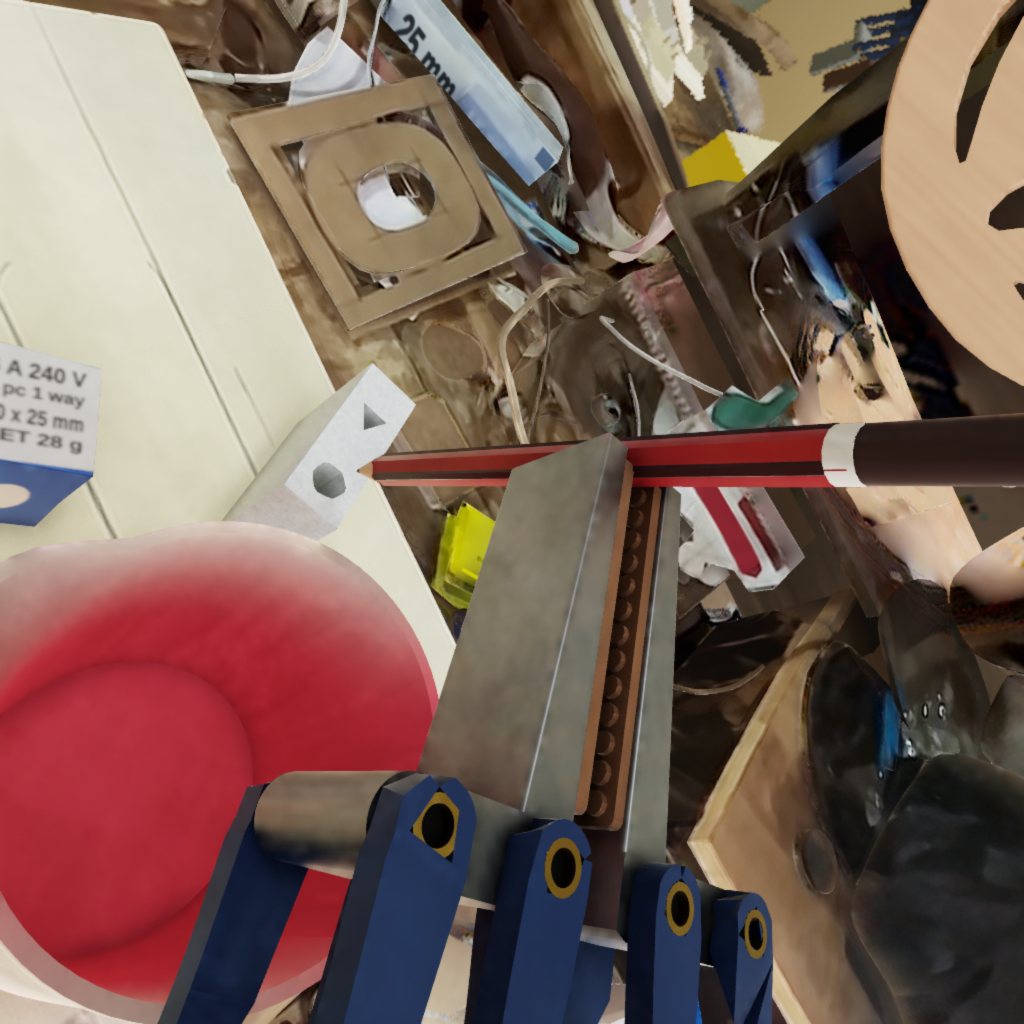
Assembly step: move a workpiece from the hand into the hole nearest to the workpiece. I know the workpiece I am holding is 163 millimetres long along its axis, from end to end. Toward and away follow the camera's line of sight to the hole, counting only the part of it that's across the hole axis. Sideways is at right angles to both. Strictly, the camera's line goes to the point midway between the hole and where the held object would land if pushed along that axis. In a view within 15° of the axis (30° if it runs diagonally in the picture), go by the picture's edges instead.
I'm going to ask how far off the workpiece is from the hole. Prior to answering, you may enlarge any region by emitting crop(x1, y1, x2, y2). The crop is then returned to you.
crop(240, 410, 420, 590)
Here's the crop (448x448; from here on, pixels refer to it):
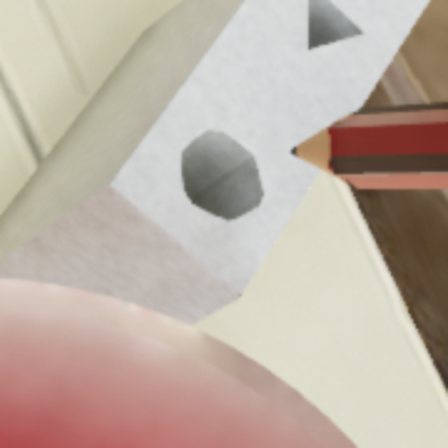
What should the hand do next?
Swing the workpiece's rear end 13° toward the top of the picture and 16° to the far side, pivoting on its leading end. Move the workpiece 2.0 mm toward the top of the picture and 3.5 mm to the far side. Then slide it straight in.
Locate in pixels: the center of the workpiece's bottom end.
[292, 151]
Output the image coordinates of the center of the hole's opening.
[221, 175]
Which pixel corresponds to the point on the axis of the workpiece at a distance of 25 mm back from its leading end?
[408, 147]
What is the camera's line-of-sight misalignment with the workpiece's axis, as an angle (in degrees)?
26°
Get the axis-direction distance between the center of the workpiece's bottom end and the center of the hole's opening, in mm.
17.3 mm
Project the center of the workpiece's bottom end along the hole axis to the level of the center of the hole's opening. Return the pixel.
[210, 204]
